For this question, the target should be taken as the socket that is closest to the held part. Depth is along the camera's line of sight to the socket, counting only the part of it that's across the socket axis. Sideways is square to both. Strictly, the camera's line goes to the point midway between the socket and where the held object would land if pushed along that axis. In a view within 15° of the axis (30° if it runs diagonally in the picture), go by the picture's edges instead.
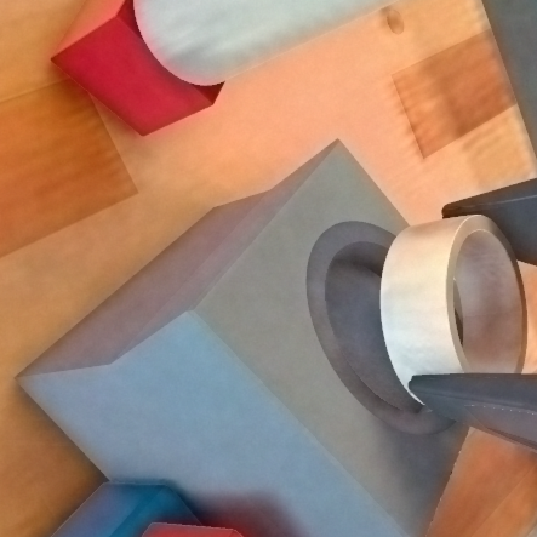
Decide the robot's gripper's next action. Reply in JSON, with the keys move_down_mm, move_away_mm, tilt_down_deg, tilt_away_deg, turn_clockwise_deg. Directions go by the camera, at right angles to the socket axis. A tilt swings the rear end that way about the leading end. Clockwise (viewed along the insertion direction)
{"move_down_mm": -1.7, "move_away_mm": 0.7, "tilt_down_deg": -19, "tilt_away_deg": -3, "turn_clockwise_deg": 0}

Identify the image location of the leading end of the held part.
(428, 316)

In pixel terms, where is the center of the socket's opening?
(395, 325)

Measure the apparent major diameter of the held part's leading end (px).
183 px

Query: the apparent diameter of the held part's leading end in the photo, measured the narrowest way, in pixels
88 px

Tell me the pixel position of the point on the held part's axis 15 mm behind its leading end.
(490, 308)

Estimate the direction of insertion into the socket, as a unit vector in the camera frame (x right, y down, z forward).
[-0.73, 0.36, 0.59]

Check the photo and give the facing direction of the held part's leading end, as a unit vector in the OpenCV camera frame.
[-0.87, 0.07, 0.49]

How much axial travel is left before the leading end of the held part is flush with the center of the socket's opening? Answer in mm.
9.5 mm

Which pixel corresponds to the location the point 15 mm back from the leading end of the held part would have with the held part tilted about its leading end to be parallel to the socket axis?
(480, 287)

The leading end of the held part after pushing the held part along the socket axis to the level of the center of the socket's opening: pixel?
(397, 333)
